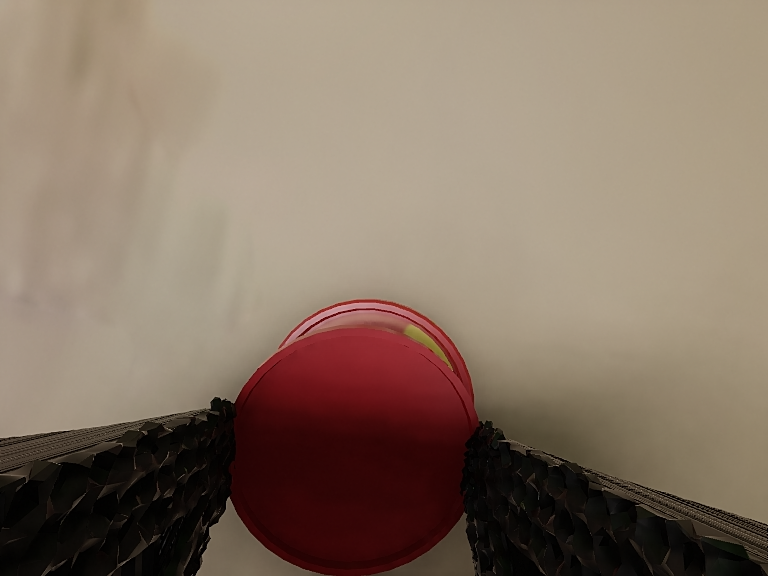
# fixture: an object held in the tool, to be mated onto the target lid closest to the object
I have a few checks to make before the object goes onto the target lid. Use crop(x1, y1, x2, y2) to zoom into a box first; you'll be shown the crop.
crop(110, 166, 520, 576)
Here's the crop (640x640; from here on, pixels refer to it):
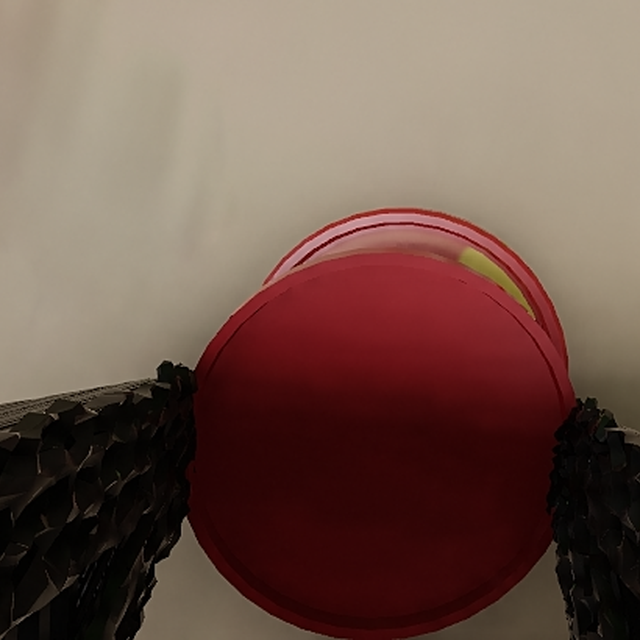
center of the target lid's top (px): (400, 375)
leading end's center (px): (381, 436)
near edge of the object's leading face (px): (440, 254)
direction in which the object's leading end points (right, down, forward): [-0.07, -0.10, 0.99]
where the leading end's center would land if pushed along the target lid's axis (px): (393, 401)
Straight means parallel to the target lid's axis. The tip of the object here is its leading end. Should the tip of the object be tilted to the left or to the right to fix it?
The tip should be tilted to the right.
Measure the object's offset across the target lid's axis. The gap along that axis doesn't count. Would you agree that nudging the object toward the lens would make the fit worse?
No
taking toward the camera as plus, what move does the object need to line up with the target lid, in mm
+4.0 mm
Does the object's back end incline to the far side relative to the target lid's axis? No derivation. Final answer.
yes
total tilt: 8°
